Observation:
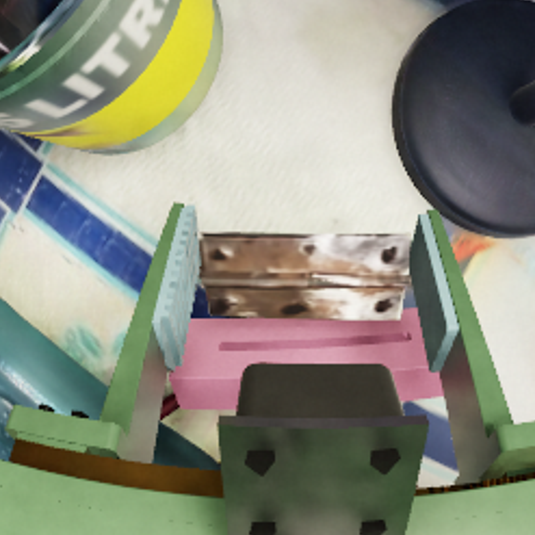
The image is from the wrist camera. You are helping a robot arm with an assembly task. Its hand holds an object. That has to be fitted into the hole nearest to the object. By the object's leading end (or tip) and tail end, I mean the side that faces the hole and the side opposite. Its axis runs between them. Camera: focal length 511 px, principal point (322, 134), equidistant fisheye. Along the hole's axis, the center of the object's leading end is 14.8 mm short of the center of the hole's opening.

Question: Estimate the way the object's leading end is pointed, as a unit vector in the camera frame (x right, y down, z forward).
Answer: [-0.06, 0.90, 0.43]
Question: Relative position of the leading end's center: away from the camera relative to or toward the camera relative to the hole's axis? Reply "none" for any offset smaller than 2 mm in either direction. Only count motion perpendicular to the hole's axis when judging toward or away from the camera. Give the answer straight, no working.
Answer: none
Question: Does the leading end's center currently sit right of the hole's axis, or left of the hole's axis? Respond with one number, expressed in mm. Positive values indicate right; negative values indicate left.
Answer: -2.6
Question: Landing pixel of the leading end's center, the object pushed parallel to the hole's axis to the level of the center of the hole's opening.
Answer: (308, 345)
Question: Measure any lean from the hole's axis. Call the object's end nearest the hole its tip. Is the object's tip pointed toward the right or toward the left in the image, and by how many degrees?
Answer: Toward the left, 6°
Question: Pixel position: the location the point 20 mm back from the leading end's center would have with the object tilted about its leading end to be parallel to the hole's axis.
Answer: (302, 278)
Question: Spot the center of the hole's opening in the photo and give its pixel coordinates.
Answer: (314, 343)
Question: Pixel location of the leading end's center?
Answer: (305, 318)
